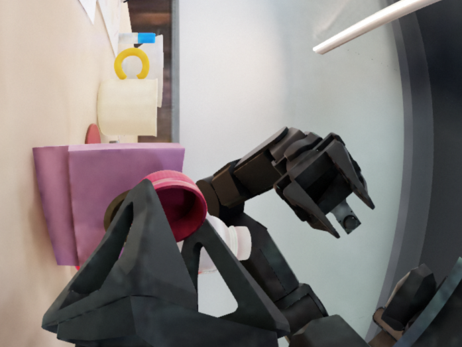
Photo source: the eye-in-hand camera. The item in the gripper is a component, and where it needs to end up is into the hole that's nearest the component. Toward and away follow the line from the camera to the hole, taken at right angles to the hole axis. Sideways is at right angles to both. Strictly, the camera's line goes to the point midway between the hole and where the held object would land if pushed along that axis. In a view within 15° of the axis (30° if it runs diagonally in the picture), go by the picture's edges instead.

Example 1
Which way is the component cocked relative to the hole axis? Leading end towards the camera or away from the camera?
Towards

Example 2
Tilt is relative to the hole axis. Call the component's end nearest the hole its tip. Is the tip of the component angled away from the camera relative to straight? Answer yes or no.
no

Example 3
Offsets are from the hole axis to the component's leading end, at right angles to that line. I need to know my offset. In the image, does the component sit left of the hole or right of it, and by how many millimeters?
Right of it, 20.7 mm

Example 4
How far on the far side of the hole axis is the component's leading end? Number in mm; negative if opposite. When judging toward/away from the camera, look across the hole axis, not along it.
-24.1

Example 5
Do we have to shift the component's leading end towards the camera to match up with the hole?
No

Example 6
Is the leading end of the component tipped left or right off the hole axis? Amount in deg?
9° right

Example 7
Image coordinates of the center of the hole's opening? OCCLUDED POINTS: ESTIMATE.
x=139, y=220

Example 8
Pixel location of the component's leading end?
x=164, y=198

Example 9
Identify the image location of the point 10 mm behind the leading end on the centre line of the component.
x=167, y=208

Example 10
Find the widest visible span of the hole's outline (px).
58

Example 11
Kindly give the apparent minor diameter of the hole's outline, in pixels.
48

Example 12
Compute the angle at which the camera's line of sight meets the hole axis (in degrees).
34

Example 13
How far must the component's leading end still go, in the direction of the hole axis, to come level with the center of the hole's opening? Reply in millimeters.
27.6 mm

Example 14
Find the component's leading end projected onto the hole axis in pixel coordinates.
x=148, y=242

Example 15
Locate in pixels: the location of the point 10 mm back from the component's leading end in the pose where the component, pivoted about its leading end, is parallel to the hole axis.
x=169, y=206

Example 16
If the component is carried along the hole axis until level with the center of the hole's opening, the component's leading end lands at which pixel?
x=151, y=180

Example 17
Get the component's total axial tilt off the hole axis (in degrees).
10
